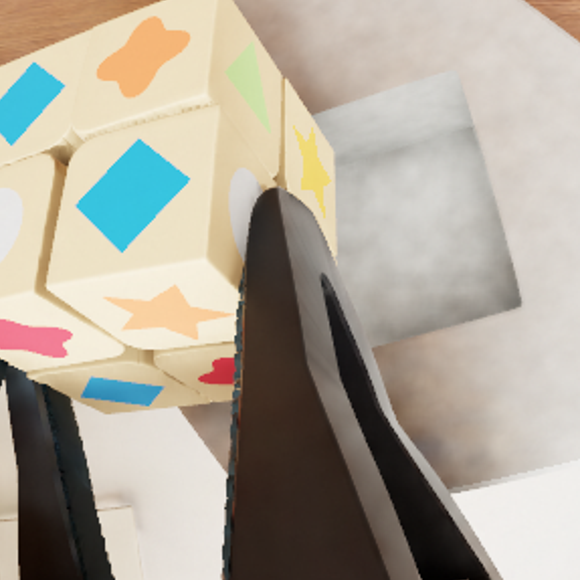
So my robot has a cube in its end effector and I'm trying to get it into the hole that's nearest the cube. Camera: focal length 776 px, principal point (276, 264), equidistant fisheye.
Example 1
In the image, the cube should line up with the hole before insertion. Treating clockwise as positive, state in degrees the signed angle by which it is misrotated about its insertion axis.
+5°
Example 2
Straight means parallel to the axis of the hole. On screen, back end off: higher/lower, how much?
Higher, 13°
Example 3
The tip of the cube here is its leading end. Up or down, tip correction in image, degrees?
Up 13°
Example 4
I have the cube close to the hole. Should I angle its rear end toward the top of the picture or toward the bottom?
Bottom
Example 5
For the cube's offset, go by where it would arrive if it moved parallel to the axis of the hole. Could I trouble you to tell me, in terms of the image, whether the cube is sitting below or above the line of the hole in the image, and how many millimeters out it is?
Below, 14.1 mm
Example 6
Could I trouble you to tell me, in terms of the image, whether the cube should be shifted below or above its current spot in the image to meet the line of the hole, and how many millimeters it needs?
Above, 14.1 mm
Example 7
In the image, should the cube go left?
No
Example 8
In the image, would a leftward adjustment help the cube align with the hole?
No
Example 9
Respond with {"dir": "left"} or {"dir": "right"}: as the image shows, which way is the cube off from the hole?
{"dir": "left"}
